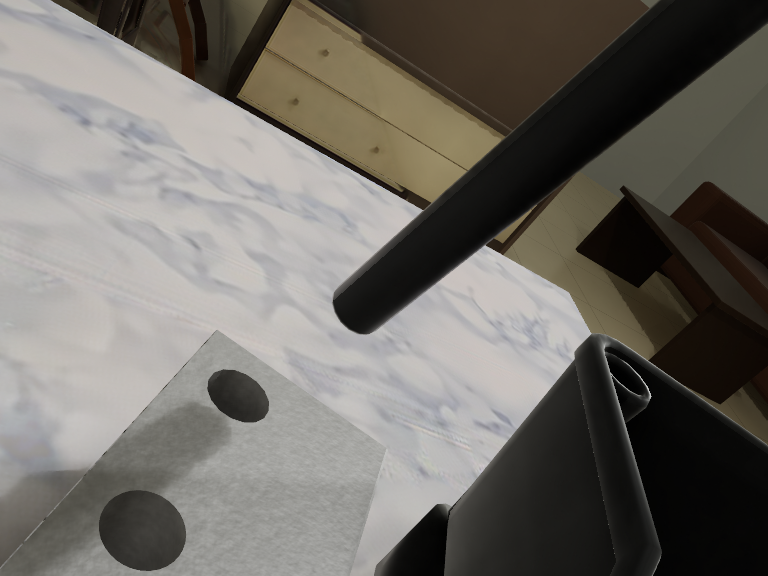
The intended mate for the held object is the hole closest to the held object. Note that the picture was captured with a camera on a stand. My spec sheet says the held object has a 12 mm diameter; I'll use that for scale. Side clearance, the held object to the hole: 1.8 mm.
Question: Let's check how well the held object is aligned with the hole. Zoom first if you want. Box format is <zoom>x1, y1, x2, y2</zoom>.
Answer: <zoom>150, 130, 550, 530</zoom>
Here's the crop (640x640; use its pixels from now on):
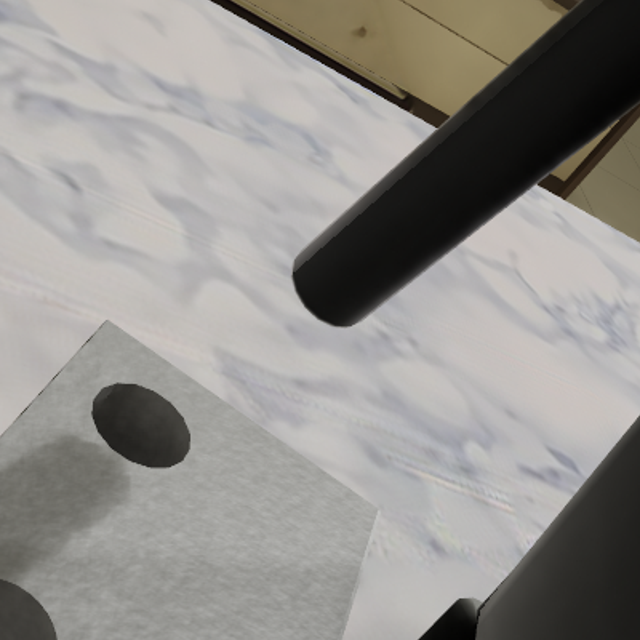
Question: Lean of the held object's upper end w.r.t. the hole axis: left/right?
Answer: right
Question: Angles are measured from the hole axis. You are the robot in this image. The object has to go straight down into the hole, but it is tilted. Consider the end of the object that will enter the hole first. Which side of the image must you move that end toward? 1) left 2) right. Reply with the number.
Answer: 2
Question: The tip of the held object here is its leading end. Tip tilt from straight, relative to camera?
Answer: 11° away from the camera.
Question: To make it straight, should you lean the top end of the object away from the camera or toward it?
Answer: away
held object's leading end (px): (326, 289)
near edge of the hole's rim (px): (118, 454)
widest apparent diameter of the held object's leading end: 93 px
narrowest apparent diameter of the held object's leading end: 58 px
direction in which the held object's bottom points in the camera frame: [-0.63, 0.52, 0.58]
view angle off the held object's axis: 51 deg
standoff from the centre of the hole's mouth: 36 mm
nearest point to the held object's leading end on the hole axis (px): (269, 250)
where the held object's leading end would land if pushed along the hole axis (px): (195, 458)
